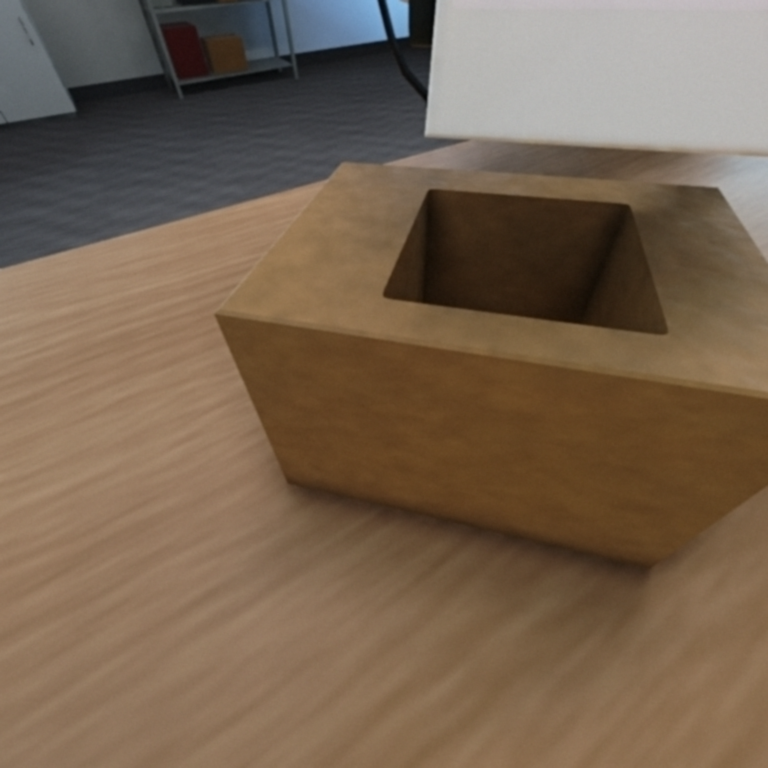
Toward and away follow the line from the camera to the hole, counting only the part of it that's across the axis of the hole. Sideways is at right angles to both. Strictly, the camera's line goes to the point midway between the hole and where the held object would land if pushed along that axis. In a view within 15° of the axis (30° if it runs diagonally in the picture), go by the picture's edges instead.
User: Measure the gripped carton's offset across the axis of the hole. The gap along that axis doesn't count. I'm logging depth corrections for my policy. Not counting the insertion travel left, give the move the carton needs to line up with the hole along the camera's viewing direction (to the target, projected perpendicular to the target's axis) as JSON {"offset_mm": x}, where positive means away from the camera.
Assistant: {"offset_mm": -3}
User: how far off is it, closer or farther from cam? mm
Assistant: farther, 3 mm
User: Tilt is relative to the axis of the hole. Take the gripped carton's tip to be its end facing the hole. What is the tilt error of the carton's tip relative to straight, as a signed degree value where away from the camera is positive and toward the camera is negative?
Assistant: -16°
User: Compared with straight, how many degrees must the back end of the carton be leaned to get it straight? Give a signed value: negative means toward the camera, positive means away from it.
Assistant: -16°
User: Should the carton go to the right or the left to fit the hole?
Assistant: It should go to the left.
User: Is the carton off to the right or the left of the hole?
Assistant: It's off to the right.
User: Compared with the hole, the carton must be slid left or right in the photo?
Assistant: Left
